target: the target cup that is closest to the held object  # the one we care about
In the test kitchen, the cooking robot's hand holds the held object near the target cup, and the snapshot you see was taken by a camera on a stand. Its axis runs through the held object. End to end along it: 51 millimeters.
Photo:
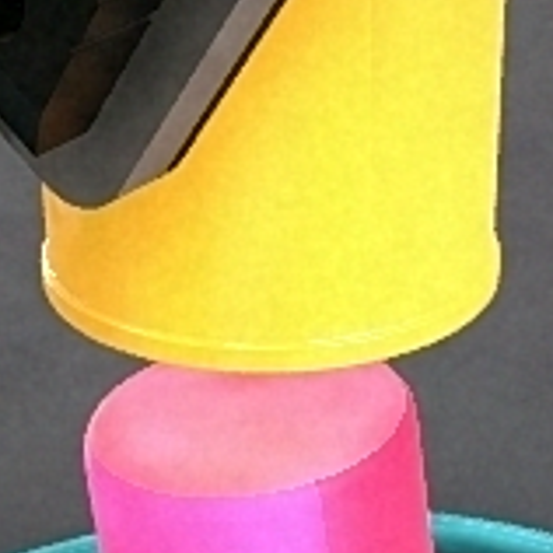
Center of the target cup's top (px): [245, 404]
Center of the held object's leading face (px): [271, 268]
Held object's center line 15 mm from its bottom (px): [268, 85]
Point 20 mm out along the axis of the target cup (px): [212, 175]
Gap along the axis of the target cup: 10.0 mm
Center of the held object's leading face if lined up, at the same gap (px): [229, 295]
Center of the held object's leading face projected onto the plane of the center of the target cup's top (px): [285, 376]

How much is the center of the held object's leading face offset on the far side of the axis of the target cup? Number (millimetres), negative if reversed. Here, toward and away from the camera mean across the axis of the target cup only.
+4.1

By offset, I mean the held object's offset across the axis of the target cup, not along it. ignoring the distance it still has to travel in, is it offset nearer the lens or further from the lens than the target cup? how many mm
further from the lens, 4.1 mm

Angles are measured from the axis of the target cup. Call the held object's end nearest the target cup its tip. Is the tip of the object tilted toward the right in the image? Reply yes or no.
no
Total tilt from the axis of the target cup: 6 deg
